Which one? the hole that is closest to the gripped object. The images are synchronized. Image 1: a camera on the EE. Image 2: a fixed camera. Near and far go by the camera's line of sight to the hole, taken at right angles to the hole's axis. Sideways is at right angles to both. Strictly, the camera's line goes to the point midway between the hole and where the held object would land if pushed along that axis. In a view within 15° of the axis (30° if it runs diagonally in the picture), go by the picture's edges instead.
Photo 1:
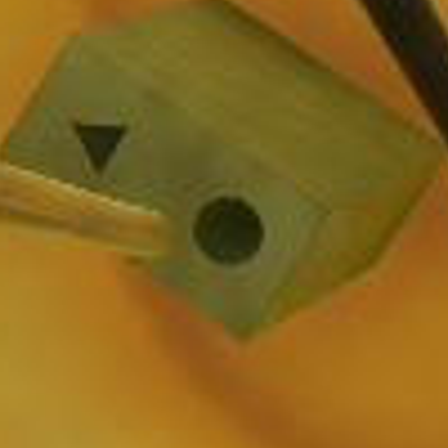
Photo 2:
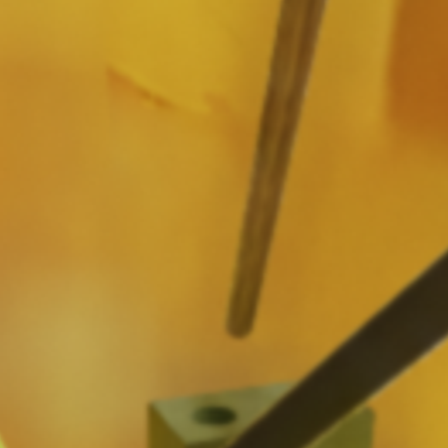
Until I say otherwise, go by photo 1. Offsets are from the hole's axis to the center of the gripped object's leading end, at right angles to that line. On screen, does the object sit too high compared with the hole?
Yes

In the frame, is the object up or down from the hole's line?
It's up from the line in the frame.

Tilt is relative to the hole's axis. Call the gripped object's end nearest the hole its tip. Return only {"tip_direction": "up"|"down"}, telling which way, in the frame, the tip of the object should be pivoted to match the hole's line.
{"tip_direction": "up"}

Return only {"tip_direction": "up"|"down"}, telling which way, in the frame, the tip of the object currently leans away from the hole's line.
{"tip_direction": "down"}

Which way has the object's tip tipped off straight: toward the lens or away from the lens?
Away from the lens, by 9°.

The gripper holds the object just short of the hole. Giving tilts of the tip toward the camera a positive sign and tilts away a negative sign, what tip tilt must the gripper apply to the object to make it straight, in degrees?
+9°

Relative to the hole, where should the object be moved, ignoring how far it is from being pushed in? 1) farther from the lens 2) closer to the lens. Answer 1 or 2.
2

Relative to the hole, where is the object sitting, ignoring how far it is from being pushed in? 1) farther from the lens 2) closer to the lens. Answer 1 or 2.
1

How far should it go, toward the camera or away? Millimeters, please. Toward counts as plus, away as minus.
+2 mm
